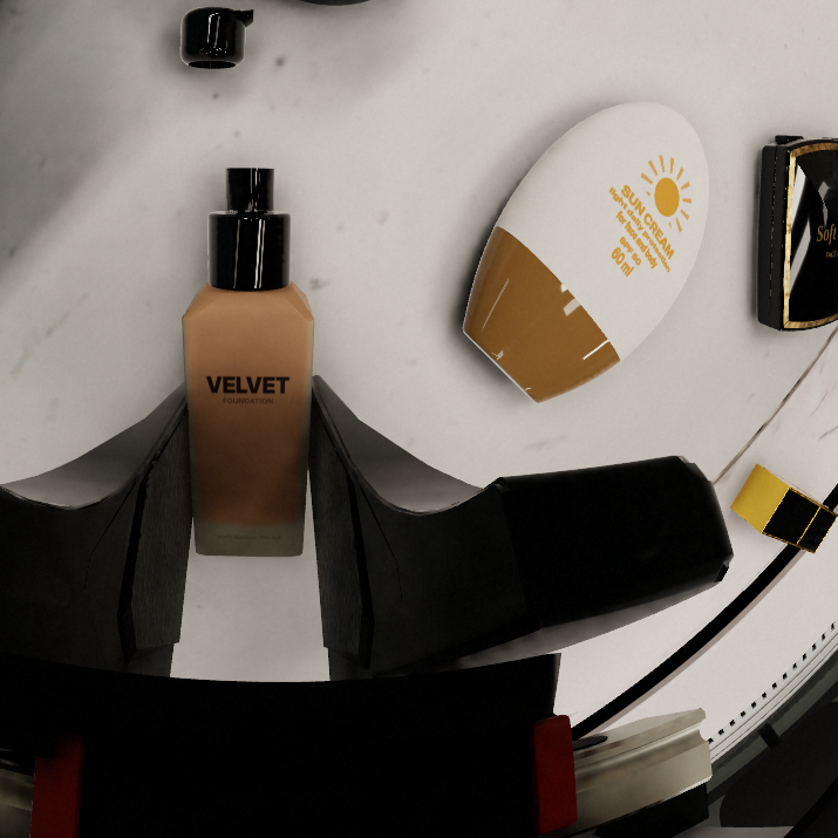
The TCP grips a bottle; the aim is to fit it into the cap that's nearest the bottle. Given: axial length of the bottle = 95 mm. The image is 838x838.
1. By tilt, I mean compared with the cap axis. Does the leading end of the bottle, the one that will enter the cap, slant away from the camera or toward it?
away

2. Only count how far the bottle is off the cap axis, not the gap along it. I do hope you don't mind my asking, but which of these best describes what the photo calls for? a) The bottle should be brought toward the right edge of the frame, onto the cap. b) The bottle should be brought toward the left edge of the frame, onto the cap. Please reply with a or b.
b

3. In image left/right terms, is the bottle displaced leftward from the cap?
No

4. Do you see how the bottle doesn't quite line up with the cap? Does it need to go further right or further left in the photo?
It needs to go further left.
